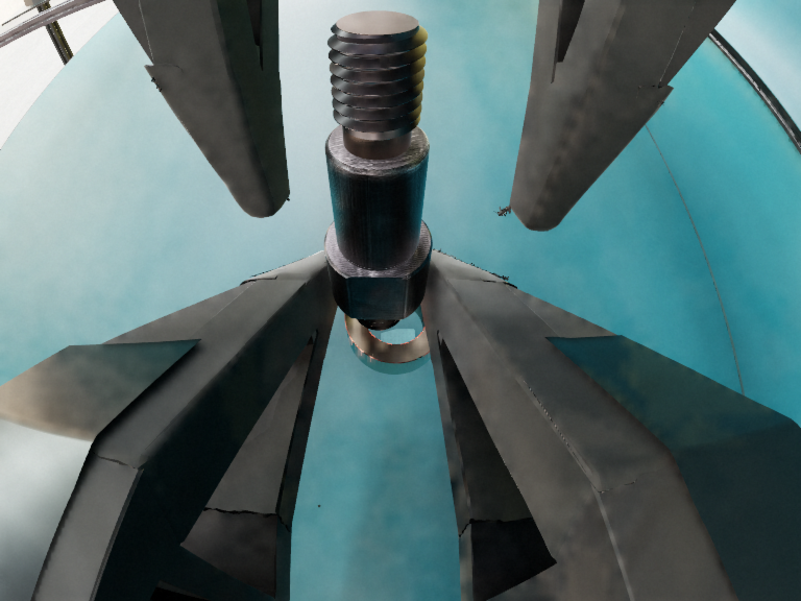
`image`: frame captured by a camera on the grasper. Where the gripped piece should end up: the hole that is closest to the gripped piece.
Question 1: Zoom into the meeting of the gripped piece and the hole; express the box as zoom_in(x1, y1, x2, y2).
zoom_in(280, 210, 480, 410)
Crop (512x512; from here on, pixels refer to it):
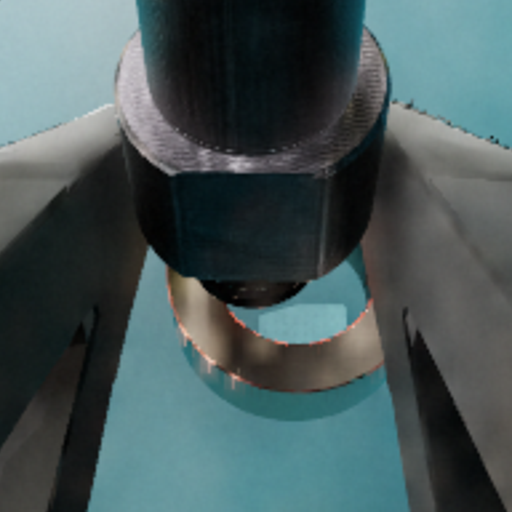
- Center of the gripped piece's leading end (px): (252, 259)
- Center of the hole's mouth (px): (296, 267)
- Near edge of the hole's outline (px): (294, 343)
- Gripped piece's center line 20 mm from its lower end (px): (250, 129)
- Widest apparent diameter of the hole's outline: 160 px
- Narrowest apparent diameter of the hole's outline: 147 px
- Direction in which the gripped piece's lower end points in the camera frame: [-0.04, 0.52, 0.85]
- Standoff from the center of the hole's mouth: 2 mm
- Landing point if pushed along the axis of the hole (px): (252, 267)
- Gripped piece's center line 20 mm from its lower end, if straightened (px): (252, 151)
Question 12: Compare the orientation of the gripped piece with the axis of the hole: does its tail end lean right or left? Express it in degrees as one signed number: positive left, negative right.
1
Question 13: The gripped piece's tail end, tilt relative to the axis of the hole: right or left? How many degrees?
Left, 1°
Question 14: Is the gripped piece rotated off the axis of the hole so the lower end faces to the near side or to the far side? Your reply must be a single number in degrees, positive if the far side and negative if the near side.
-6
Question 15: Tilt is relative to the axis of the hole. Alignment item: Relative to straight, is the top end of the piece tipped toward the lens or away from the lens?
The top end is tipped 6° away from the lens.
